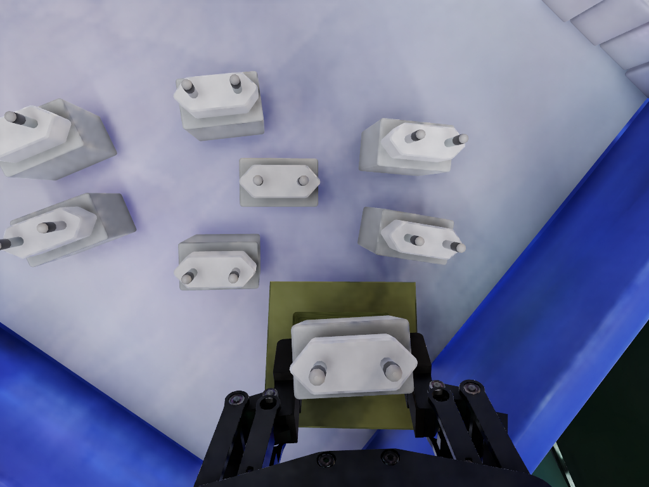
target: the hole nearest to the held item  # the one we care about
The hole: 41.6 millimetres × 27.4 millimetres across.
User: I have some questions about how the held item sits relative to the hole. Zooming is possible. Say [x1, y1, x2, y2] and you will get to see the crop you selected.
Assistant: [220, 220, 450, 450]
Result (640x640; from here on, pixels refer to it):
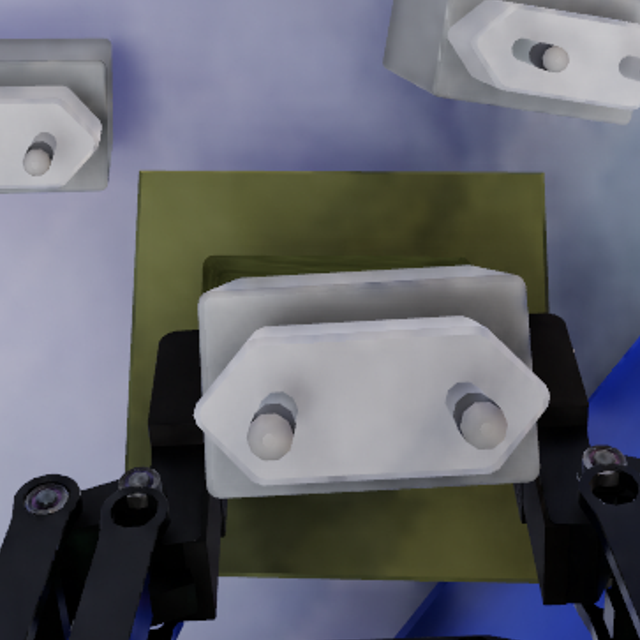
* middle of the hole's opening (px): [336, 346]
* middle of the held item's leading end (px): [359, 349]
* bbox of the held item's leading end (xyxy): [230, 264, 490, 435]
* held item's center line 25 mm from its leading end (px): [362, 365]
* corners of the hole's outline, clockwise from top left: [202, 254], [471, 257], [475, 442], [196, 437]
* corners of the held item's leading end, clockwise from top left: [230, 278], [479, 264], [490, 421], [238, 435]
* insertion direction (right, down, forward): [0.05, 0.27, 0.96]
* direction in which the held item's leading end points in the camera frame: [0.03, 0.13, 0.99]
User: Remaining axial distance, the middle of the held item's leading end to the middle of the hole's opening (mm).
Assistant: Unclear from nearly end-on: about 4 to 26 mm. A side view would settle it.
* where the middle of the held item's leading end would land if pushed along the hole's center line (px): [359, 352]
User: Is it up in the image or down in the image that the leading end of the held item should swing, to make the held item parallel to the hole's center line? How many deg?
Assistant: 9° down
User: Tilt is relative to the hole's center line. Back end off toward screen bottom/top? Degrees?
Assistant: Toward screen bottom, 9°
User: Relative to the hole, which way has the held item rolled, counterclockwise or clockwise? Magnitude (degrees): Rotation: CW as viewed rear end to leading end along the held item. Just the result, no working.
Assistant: 4° counterclockwise
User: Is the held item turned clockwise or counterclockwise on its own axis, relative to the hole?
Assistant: counterclockwise
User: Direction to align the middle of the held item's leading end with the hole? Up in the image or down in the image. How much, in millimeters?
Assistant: 0.9 mm up
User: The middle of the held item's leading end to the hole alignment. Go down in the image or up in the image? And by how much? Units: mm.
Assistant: 0.9 mm up
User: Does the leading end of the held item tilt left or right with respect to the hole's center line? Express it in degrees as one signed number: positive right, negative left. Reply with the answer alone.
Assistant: -1
